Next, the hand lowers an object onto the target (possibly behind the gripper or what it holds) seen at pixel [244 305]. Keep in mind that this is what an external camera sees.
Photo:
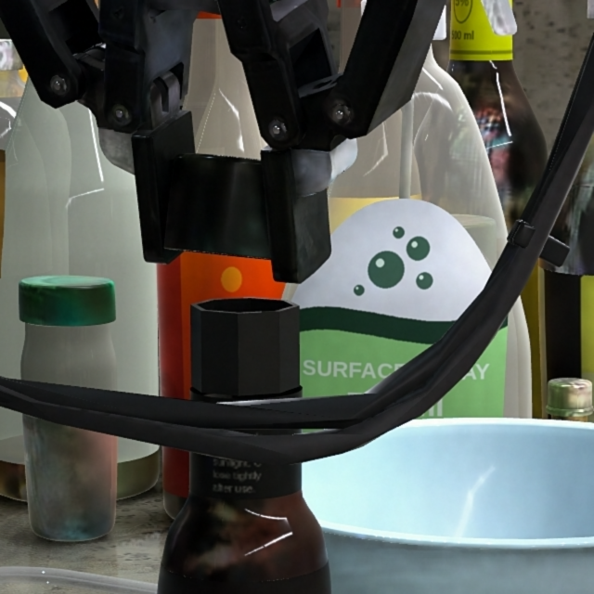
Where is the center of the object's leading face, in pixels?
(227, 255)

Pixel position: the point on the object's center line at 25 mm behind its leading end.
(237, 162)

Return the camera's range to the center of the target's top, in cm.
59.8 cm

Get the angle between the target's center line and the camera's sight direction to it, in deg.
81°

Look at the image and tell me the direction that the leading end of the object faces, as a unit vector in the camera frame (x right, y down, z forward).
[-0.11, 0.99, 0.01]

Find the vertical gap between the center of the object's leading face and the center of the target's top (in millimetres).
12.5 mm

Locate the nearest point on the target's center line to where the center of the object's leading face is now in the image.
(244, 258)

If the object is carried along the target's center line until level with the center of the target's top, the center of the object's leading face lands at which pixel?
(227, 302)

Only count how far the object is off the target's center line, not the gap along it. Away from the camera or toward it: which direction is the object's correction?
Toward the camera.

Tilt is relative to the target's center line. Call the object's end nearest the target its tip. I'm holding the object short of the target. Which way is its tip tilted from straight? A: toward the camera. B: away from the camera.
A

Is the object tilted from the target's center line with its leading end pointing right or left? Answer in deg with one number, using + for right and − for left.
-7

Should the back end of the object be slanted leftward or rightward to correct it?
It should be slanted leftward.

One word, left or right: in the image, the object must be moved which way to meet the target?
right
